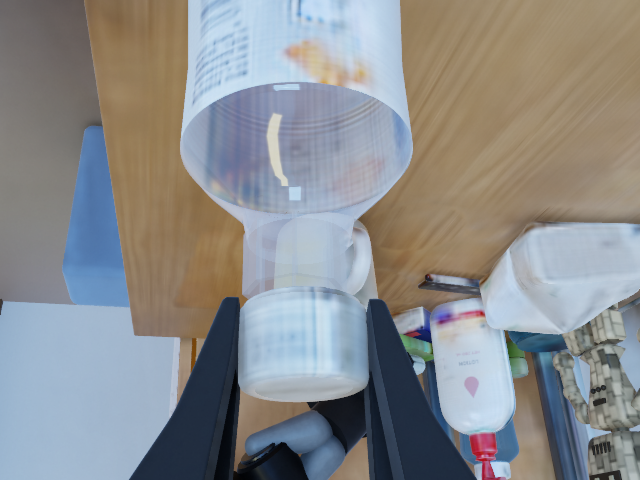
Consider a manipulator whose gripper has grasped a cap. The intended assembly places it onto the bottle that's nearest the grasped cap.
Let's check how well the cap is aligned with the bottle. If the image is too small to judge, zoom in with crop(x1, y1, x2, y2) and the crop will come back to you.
crop(190, 220, 390, 420)
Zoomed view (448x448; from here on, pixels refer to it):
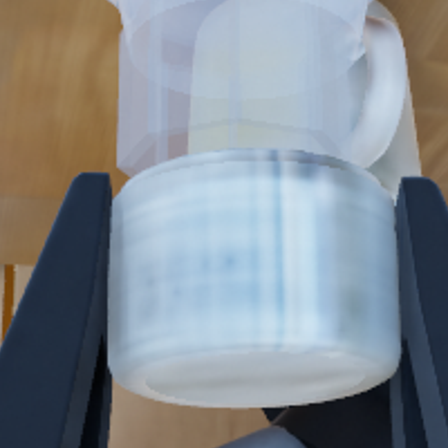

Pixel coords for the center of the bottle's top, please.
(235, 165)

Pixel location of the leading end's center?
(251, 193)

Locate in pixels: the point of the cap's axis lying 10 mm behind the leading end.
(253, 287)

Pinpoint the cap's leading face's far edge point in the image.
(251, 235)

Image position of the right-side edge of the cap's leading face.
(382, 190)

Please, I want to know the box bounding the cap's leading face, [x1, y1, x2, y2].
[119, 143, 381, 235]

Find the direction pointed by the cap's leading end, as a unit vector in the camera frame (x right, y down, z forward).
[-0.03, -0.90, 0.44]

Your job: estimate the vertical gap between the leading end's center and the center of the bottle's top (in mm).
2.4

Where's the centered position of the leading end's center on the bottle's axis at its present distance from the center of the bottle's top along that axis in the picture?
(235, 187)

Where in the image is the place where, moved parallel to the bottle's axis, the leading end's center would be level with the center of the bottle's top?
(250, 171)

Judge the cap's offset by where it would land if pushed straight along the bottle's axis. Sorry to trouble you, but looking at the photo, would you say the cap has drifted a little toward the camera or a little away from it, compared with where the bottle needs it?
away

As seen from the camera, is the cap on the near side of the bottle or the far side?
far
